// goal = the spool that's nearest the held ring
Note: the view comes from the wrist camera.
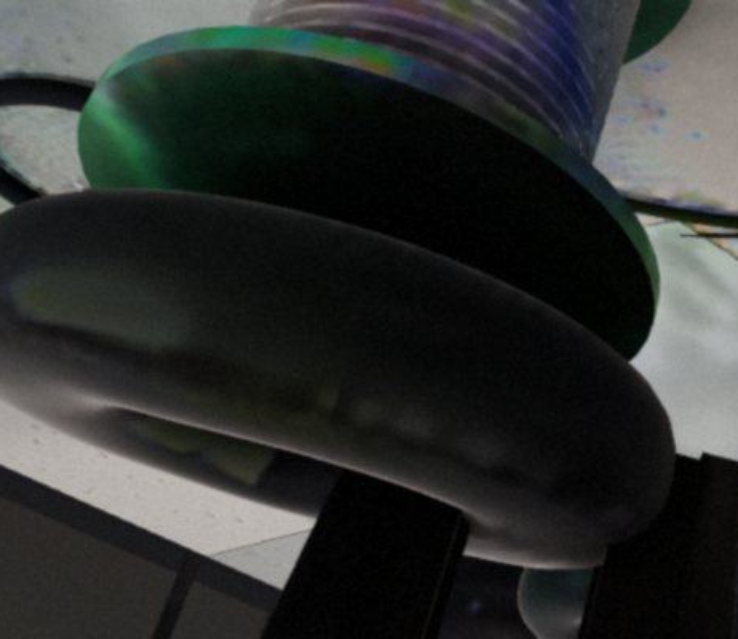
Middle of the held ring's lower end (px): x=331, y=329
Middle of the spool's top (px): x=359, y=254
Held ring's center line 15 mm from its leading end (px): x=296, y=446
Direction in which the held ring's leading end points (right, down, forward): [0.26, -0.93, 0.25]
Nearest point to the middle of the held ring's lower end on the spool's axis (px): x=334, y=320
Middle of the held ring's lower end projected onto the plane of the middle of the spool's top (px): x=356, y=264
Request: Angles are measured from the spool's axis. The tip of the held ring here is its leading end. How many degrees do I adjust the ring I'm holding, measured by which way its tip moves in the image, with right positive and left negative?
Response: 4°
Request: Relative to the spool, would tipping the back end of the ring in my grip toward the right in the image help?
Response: No
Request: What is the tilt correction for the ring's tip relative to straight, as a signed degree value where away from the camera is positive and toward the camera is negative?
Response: +11°
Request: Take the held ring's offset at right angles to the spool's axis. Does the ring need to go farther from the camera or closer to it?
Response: Closer to the camera, by 2.9 mm.
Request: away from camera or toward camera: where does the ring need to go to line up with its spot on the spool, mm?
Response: toward camera, 2.9 mm
